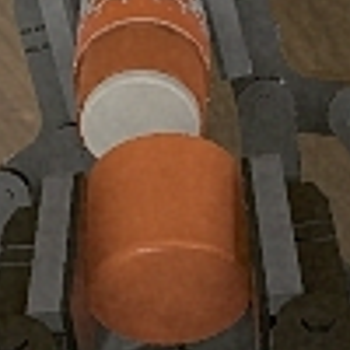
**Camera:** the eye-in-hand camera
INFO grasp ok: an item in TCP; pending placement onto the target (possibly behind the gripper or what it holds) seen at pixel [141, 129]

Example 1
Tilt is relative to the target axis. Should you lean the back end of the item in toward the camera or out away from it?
toward
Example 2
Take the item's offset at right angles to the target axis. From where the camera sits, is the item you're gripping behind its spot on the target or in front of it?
In front
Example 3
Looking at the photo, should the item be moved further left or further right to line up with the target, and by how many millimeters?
Further left, 4.2 mm
